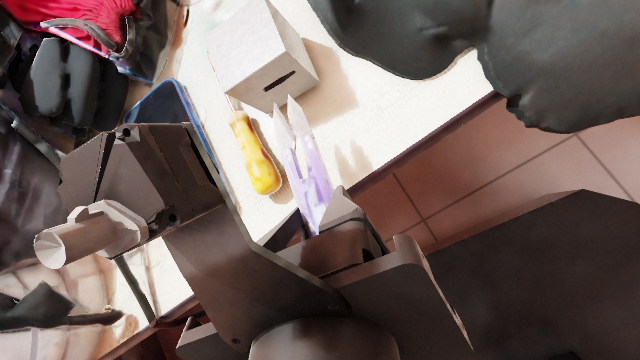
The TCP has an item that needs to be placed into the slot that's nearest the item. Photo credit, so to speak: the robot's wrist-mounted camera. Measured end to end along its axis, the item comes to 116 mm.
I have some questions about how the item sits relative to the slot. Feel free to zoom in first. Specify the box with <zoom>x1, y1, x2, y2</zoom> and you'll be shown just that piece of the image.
<zoom>180, 0, 430, 250</zoom>
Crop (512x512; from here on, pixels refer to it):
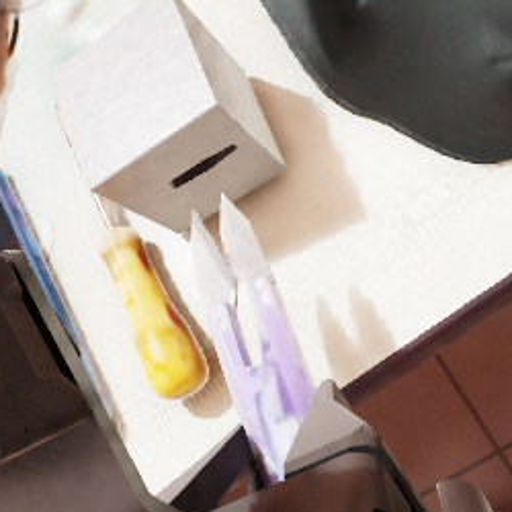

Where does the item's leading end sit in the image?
[207, 201]

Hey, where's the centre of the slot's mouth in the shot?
[203, 166]

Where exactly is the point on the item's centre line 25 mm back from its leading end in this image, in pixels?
[228, 262]

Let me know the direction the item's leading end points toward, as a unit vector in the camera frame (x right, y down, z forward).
[-0.32, -0.90, 0.28]

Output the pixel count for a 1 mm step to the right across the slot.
2.6

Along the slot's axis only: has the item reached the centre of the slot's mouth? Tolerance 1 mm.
No

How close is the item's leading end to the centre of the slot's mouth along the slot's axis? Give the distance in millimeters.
23 mm

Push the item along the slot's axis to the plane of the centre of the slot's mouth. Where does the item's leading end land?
[186, 147]

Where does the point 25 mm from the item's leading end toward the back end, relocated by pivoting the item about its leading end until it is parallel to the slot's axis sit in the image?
[232, 263]

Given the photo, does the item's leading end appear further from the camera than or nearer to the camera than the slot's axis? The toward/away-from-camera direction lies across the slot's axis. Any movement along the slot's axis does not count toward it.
Nearer

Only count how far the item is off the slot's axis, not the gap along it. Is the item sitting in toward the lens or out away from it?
in

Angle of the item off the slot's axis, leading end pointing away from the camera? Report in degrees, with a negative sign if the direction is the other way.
4

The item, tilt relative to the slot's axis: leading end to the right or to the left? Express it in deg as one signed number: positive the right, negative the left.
2

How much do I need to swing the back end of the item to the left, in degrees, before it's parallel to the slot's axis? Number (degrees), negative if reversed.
-2

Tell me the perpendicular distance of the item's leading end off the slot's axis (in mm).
16 mm
